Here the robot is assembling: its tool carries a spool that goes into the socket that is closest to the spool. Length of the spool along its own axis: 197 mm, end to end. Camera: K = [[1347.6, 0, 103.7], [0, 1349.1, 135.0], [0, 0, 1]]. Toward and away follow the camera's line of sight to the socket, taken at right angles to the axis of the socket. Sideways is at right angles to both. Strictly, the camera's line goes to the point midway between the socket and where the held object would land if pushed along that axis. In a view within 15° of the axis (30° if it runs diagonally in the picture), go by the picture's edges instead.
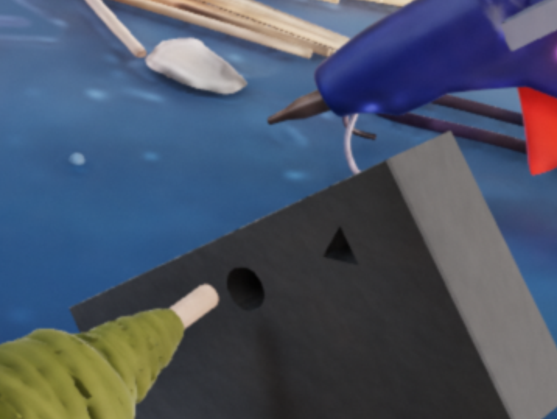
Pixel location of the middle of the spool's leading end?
(210, 293)
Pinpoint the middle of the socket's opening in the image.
(245, 288)
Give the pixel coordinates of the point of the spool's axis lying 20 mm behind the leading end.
(130, 352)
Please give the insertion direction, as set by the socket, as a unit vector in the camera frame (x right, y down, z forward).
[0.69, -0.23, 0.68]
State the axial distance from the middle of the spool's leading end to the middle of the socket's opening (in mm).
11 mm
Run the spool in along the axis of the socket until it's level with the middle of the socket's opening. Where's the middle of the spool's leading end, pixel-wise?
(248, 274)
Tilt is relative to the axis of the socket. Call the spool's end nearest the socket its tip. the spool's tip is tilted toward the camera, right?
yes
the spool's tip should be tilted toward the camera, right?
no
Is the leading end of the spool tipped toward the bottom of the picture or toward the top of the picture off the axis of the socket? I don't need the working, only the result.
up
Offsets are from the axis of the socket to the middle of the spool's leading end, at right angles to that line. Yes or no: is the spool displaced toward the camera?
Yes
